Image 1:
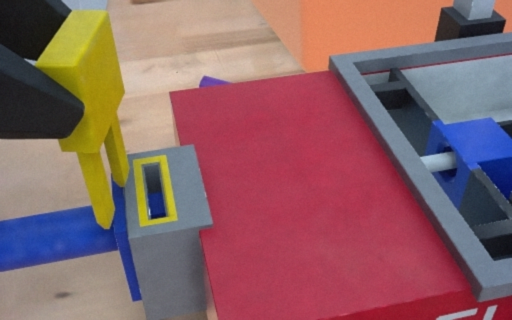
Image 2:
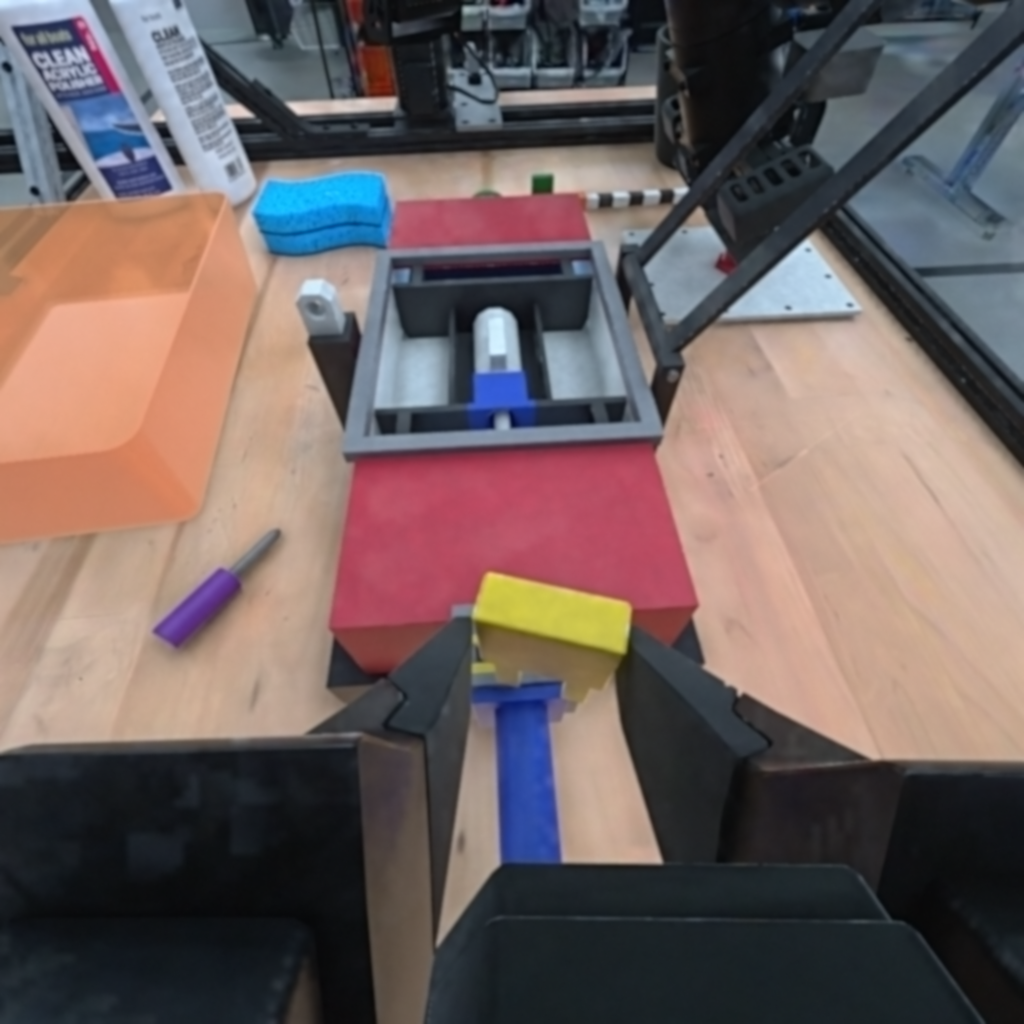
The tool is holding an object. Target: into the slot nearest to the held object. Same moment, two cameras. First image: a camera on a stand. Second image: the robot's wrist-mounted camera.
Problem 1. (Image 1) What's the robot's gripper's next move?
Roll the object 17° anticlockwise, as seen from its back end. Move the object 13 mm to the right and 5 mm away from the viewer. Then guide it straight in.

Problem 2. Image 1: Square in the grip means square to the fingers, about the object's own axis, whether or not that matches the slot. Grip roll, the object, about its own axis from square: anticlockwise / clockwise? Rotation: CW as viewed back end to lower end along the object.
clockwise

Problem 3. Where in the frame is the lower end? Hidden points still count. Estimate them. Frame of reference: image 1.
[116, 202]

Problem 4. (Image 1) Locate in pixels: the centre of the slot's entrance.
[153, 188]

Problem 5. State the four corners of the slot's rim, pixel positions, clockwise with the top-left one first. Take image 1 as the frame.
[140, 163], [159, 160], [168, 215], [147, 219]

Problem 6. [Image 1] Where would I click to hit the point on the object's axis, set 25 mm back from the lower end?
[101, 143]

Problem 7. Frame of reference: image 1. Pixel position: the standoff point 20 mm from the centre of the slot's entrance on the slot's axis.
[146, 142]

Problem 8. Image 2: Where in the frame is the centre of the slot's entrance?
[517, 650]

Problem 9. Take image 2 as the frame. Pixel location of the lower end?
[540, 689]

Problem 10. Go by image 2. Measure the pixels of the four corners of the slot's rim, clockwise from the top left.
[472, 643], [561, 637], [564, 658], [473, 664]

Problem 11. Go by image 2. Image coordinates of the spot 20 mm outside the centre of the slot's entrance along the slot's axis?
[517, 627]

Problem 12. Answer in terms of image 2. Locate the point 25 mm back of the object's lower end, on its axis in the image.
[544, 664]

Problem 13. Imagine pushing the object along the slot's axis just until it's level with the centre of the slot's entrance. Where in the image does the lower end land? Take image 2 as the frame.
[540, 690]

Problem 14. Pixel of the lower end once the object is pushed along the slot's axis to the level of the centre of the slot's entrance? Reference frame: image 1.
[117, 206]
